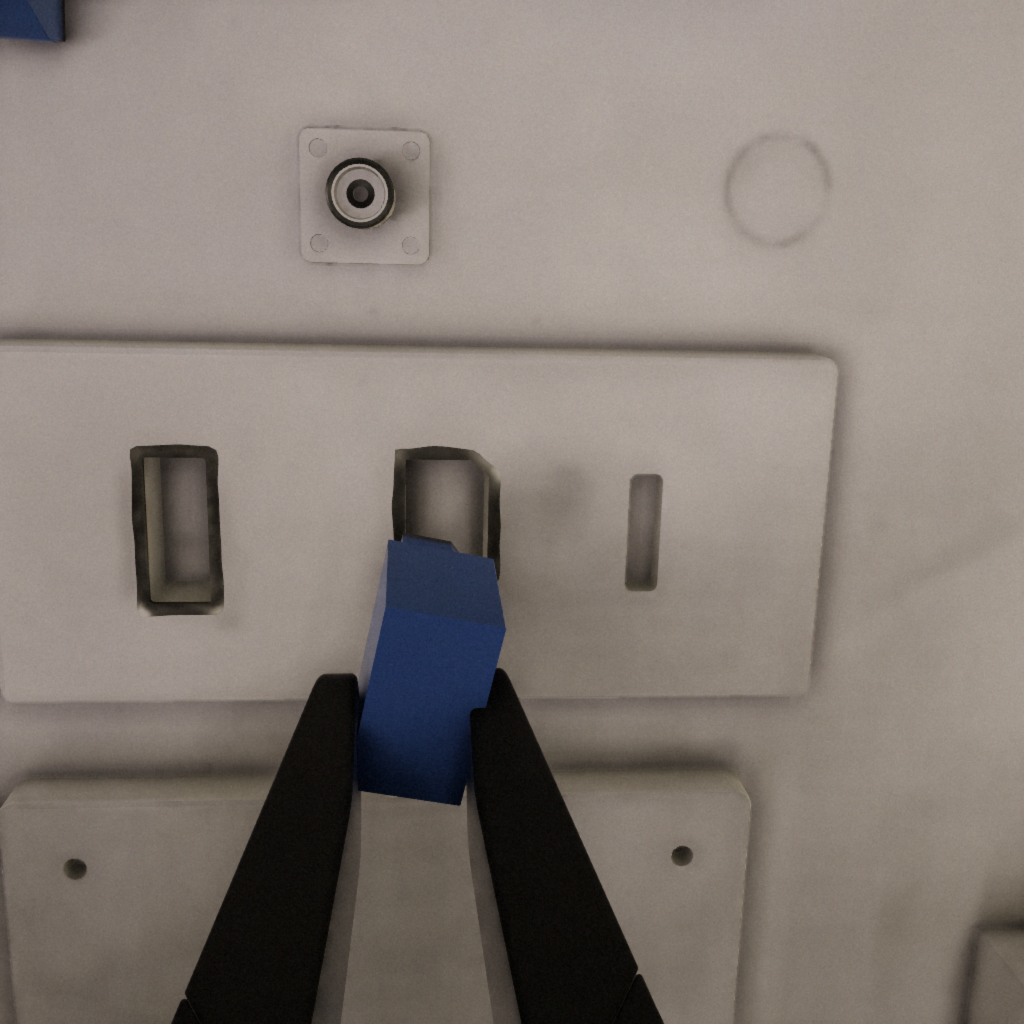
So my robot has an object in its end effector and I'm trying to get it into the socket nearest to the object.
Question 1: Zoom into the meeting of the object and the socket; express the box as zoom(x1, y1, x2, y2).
zoom(190, 420, 590, 820)
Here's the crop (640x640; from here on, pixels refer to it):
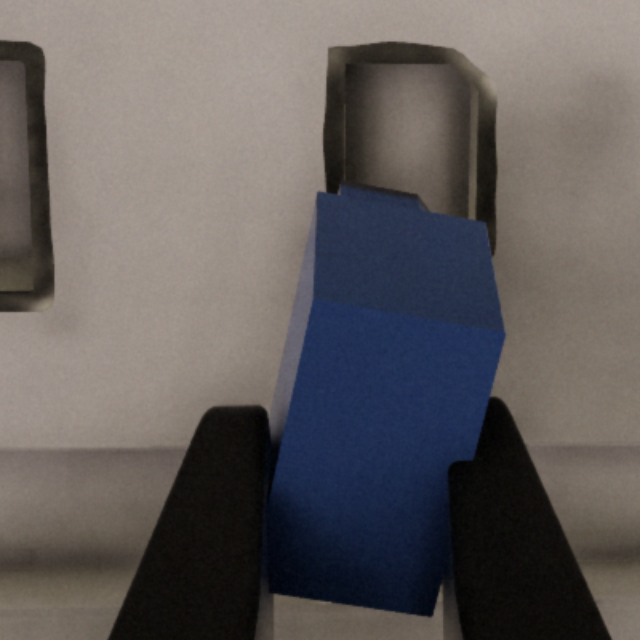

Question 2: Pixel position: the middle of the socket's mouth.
(410, 174)

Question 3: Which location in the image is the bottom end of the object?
(370, 288)

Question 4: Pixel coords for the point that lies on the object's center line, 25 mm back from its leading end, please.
(374, 455)

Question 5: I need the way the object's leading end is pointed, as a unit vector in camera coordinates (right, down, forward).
[-0.09, -0.35, 0.93]

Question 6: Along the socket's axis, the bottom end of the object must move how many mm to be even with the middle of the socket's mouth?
Unclear from nearly end-on: roughly 9 to 26 mm. A look from the side would help.

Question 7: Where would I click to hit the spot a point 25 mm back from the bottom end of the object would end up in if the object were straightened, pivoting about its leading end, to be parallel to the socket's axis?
(372, 413)

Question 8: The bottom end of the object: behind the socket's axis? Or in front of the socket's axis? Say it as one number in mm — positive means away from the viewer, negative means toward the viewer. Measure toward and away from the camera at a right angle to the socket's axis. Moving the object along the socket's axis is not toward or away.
3.3

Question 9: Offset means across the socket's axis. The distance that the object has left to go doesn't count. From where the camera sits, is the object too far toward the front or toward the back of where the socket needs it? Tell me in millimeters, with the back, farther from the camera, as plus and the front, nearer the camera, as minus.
+3.3 mm

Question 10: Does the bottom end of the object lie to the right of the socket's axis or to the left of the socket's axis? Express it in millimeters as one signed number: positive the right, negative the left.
-3.9

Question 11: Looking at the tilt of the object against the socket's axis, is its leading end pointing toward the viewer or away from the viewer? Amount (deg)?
toward, 7°

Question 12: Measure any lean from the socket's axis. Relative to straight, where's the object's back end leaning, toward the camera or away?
It's leaning away from the camera.

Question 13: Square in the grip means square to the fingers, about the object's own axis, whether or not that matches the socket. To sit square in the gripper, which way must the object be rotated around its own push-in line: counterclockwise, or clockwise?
It must be rotated counterclockwise, by 12 degrees.

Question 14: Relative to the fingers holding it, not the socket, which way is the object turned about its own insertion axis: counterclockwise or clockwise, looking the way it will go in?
Clockwise

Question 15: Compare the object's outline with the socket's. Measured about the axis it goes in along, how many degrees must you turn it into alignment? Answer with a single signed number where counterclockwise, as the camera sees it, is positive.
+11 degrees

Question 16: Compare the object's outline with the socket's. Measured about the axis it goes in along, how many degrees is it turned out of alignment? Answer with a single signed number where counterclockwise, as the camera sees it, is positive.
-11 degrees

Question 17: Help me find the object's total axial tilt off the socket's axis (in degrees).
7°
